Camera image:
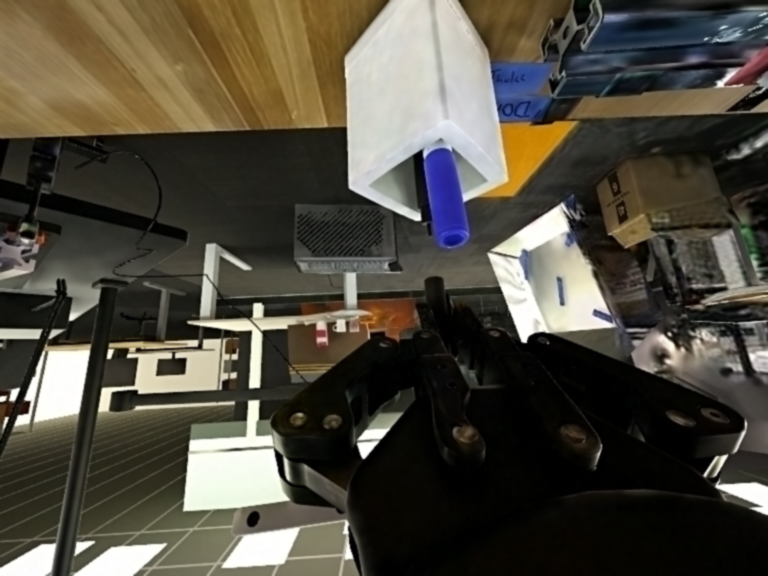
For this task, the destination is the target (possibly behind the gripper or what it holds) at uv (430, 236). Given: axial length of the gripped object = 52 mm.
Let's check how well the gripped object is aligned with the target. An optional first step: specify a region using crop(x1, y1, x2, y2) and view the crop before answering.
crop(380, 220, 510, 350)
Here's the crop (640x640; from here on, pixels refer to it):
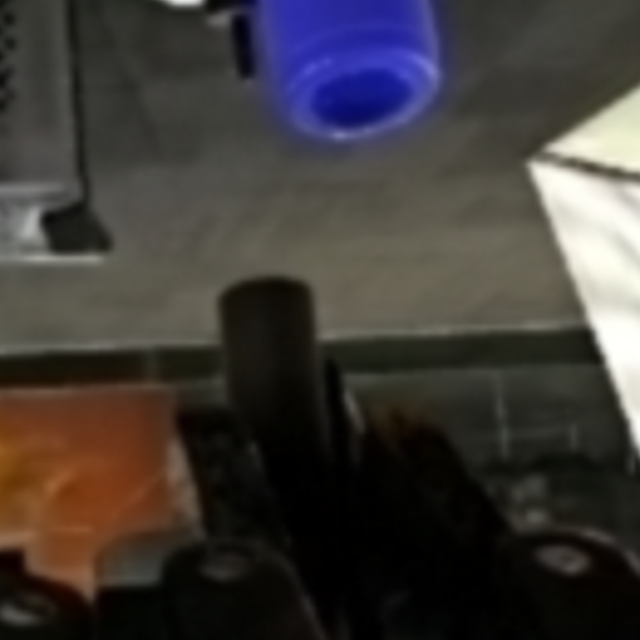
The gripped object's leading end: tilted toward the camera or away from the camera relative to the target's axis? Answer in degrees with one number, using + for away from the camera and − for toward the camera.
10
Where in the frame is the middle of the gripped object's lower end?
(265, 296)
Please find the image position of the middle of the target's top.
(246, 79)
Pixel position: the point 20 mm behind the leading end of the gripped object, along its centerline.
(279, 442)
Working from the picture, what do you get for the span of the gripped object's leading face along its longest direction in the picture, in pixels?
96 px
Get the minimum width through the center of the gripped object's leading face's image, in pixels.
38 px
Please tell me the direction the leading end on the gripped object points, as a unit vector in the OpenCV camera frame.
[-0.02, -0.92, 0.39]
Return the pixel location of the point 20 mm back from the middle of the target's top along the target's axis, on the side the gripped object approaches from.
(259, 221)
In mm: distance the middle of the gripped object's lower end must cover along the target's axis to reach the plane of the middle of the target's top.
30.1 mm
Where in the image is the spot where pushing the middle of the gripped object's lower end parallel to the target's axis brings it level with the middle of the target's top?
(245, 80)
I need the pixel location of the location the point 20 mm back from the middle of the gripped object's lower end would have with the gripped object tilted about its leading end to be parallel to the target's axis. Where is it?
(278, 448)
